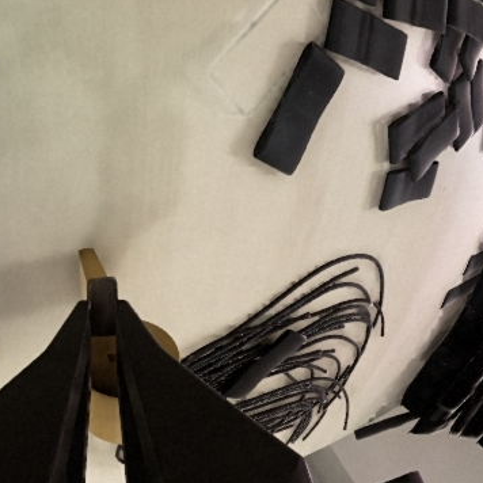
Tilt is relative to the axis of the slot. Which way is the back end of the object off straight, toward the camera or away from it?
Away from the camera, by 7.1°.
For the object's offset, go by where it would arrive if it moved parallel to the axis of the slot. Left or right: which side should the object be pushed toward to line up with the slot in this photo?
right
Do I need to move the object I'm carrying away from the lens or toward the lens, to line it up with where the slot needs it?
I need to move it toward the lens.
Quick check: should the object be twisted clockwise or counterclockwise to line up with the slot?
counterclockwise
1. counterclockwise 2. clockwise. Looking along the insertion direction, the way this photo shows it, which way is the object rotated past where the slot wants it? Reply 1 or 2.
2
